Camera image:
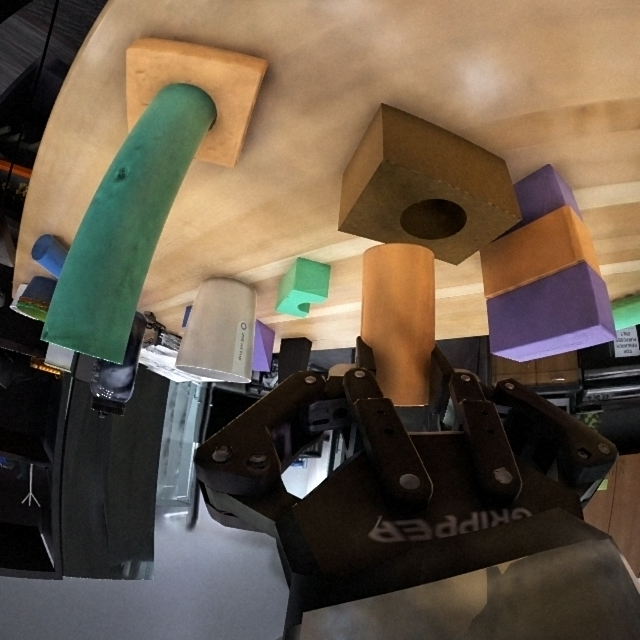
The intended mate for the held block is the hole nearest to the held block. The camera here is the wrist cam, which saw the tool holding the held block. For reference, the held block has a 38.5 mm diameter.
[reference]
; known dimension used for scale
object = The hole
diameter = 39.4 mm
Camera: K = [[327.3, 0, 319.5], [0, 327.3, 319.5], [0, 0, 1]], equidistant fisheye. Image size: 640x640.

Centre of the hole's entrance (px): (433, 220)
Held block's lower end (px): (398, 255)
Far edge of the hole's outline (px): (433, 239)
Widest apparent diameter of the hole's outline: 67 px
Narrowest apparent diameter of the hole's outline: 40 px
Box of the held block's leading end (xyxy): [362, 242, 433, 266]
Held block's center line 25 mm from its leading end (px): (398, 301)
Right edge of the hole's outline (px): (467, 220)
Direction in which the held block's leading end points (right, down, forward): [0.06, -0.99, 0.13]
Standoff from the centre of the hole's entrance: 25.2 mm
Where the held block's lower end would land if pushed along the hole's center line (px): (397, 217)
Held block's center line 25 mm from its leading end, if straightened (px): (398, 298)
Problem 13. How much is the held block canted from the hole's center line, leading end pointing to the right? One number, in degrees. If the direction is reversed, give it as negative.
+1
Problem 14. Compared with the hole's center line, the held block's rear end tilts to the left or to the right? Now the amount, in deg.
1° left
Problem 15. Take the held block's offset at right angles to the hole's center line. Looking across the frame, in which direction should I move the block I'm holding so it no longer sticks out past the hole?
To the right.
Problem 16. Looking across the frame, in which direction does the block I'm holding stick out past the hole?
To the left.
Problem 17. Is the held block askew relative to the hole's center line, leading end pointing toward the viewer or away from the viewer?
Toward
